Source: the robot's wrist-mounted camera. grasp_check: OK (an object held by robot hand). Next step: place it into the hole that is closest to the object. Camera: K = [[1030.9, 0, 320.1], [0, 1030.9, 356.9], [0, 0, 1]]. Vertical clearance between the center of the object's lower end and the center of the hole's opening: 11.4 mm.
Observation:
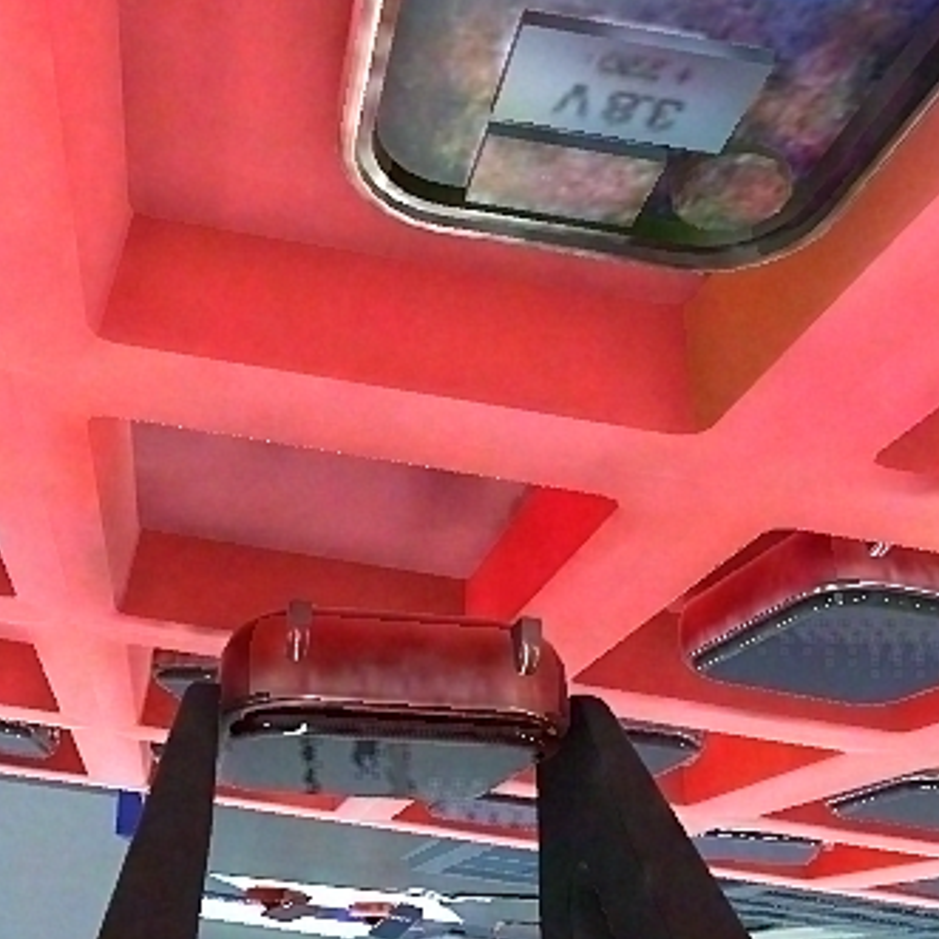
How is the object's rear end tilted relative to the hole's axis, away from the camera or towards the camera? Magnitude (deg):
Towards, 1 degree
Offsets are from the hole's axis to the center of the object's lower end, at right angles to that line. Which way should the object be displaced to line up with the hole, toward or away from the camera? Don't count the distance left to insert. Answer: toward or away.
away
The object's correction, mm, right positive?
-7 mm
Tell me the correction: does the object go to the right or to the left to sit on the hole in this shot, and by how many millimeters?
To the left, 7 millimeters
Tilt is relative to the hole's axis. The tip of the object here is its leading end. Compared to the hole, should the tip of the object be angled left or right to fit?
Right.
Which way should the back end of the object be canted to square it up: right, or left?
It should be canted left.
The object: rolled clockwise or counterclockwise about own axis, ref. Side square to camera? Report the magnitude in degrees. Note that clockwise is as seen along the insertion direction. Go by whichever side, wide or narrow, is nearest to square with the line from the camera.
Clockwise, 10 degrees
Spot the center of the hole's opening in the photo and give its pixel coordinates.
[318, 570]
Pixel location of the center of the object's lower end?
[371, 654]
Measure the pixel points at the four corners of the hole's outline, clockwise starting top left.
[81, 414], [629, 501], [469, 670], [114, 616]
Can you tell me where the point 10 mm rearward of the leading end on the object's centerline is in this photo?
[371, 743]
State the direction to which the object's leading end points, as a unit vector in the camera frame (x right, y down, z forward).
[0.03, -0.84, 0.54]
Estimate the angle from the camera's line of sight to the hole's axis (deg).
70 degrees
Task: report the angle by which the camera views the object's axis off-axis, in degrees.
73 degrees
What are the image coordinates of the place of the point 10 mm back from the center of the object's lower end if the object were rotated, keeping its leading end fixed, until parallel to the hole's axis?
[363, 743]
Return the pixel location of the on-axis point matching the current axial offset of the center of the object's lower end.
[307, 659]
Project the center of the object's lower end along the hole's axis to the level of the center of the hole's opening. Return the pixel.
[379, 562]
